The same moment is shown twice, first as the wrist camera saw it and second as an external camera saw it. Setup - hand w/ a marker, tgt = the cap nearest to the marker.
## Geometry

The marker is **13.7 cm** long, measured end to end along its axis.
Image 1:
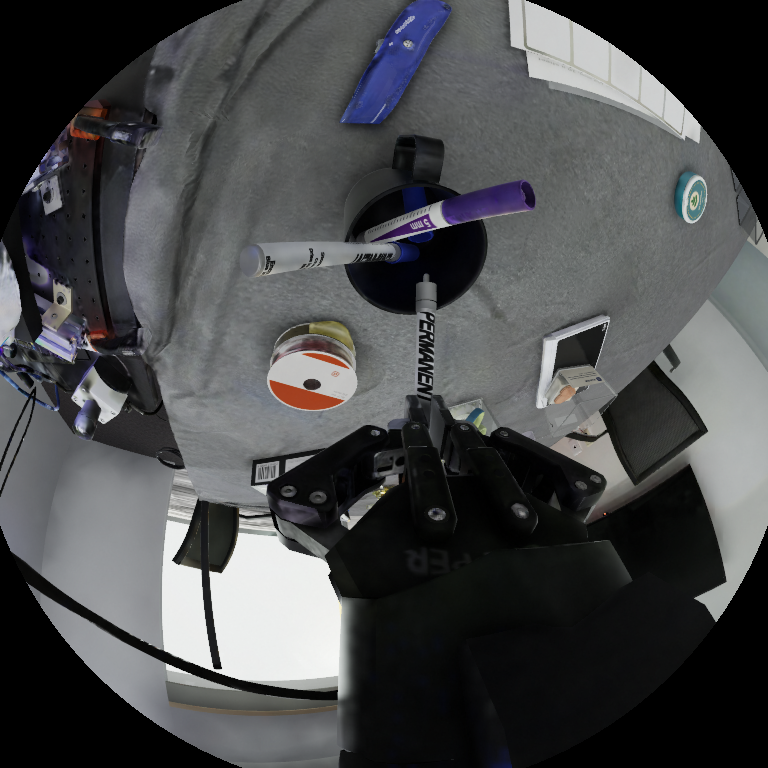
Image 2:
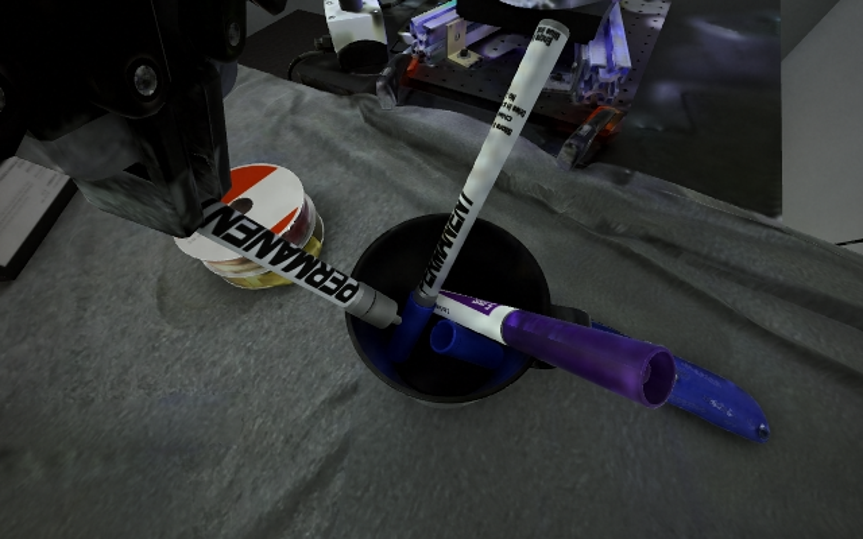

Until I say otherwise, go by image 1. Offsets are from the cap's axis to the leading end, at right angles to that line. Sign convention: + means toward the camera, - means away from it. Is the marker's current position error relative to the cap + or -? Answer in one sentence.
The error is -.
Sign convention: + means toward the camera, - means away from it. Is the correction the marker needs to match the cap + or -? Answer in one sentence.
The correction is +.
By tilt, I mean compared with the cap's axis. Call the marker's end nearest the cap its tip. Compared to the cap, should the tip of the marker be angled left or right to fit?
Left.
